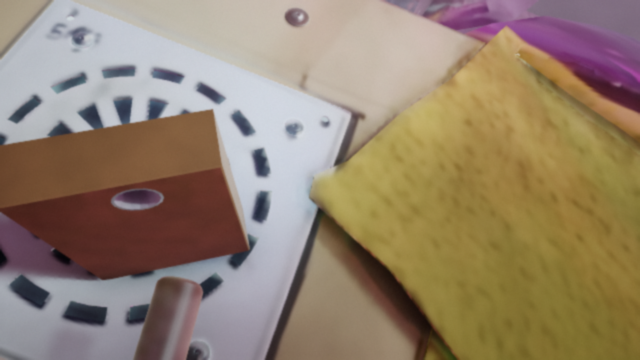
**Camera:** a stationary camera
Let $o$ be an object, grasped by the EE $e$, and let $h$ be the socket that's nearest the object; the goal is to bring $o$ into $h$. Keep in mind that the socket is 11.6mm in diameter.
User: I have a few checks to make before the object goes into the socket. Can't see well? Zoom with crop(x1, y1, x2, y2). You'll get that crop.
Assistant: crop(60, 110, 310, 360)
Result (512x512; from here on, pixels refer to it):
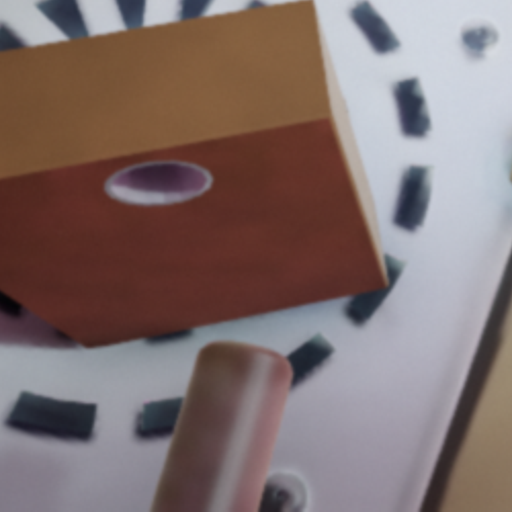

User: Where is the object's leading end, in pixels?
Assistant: (248,355)

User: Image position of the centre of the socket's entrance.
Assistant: (159,184)

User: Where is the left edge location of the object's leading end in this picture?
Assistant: (200,345)

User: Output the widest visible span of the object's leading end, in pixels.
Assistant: 97 px

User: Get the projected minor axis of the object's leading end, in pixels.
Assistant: 27 px

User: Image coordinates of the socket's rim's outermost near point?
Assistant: (156,164)

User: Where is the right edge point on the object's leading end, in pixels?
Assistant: (295,364)

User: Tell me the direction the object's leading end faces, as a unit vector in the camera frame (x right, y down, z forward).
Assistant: [0.13, -0.85, 0.50]

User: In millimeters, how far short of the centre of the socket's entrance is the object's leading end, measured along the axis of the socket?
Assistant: 26 mm

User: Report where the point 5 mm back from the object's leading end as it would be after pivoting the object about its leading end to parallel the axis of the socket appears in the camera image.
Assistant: (252,397)

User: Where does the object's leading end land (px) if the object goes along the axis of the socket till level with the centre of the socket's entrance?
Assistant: (226,155)

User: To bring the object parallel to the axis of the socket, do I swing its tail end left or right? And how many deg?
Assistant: right, 21°

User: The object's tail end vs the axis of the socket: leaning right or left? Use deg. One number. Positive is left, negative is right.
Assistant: 21

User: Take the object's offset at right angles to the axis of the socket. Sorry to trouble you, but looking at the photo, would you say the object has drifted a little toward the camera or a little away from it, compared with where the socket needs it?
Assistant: toward

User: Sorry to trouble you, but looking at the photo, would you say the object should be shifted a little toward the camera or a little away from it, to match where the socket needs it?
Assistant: away
